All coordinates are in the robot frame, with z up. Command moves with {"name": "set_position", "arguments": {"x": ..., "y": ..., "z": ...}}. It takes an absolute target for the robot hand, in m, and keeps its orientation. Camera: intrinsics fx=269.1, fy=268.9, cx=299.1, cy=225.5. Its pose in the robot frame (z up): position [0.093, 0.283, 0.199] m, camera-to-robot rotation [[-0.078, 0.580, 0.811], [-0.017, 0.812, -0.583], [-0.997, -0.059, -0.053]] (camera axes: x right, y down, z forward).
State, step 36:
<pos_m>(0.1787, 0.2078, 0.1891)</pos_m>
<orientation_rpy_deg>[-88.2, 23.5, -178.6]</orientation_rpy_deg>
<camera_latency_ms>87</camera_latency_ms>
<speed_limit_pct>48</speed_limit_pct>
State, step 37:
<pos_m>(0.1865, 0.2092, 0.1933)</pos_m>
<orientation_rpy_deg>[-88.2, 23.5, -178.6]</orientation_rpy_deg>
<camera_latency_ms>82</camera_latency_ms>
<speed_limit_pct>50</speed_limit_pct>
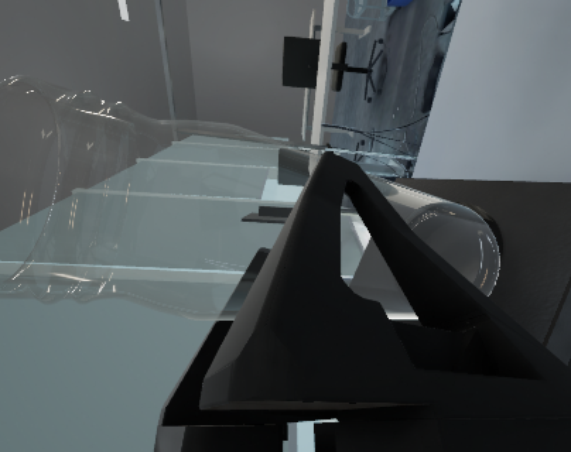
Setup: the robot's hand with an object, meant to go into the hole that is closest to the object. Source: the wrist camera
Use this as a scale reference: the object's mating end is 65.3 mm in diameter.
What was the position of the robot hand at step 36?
(0.1787, 0.2078, 0.1891)

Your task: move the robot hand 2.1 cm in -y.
{"name": "set_position", "arguments": {"x": 0.1865, "y": 0.1882, "z": 0.1933}}
